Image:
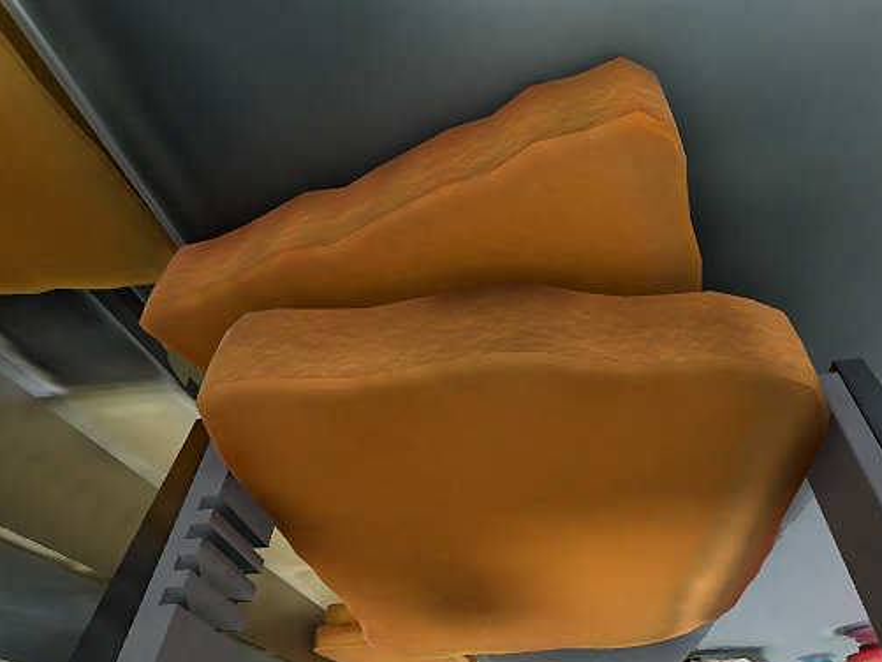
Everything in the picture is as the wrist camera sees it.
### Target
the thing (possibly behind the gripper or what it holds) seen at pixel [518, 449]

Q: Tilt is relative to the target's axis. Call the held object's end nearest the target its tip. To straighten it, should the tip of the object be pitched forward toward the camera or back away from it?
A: The tip should be pitched forward toward the camera.
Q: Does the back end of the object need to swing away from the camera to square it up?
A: Yes
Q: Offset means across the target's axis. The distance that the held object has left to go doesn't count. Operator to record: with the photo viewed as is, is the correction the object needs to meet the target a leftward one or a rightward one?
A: Leftward
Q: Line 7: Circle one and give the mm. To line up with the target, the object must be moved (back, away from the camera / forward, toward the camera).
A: Forward, toward the camera, 10 mm
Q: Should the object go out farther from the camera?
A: No
